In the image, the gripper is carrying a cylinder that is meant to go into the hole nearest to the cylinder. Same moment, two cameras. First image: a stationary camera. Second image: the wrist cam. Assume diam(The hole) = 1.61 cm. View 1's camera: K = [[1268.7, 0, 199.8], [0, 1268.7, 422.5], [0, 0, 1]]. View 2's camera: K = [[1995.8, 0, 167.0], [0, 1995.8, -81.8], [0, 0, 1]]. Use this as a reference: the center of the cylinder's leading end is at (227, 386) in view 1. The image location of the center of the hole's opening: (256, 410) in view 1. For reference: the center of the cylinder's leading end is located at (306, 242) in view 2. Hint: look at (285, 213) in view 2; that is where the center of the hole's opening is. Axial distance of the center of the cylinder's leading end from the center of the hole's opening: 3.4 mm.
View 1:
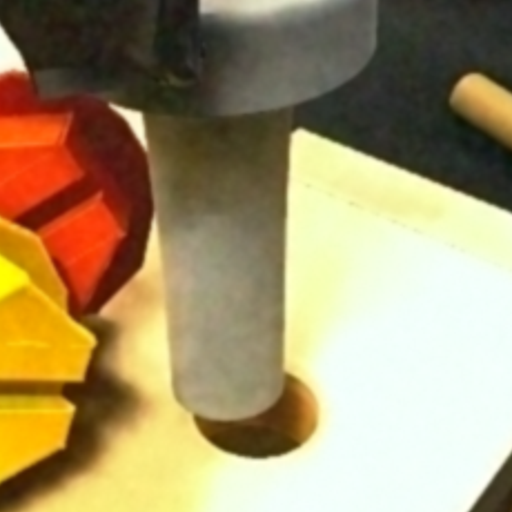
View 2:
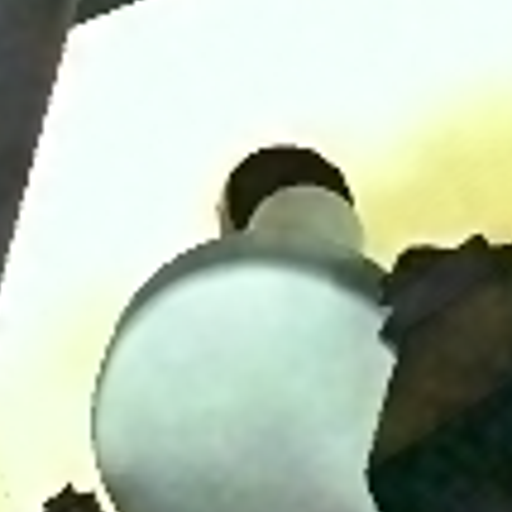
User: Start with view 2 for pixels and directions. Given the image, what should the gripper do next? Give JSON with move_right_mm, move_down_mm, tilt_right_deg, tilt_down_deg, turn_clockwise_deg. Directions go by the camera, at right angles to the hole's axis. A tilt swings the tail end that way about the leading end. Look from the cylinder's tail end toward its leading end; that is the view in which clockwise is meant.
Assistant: {"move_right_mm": -2.6, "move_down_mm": -2.7, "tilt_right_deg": 1, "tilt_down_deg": -7, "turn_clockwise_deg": 0}
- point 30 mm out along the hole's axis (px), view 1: (268, 222)
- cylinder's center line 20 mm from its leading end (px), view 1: (222, 251)
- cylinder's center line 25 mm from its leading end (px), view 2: (291, 319)
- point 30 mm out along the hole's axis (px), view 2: (267, 266)
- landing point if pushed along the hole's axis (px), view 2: (308, 236)
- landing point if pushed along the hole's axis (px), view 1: (226, 404)

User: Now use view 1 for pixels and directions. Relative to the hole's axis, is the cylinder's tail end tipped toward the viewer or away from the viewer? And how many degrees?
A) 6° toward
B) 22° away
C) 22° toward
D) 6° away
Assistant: D

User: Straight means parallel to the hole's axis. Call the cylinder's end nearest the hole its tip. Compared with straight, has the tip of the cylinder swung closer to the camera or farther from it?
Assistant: closer
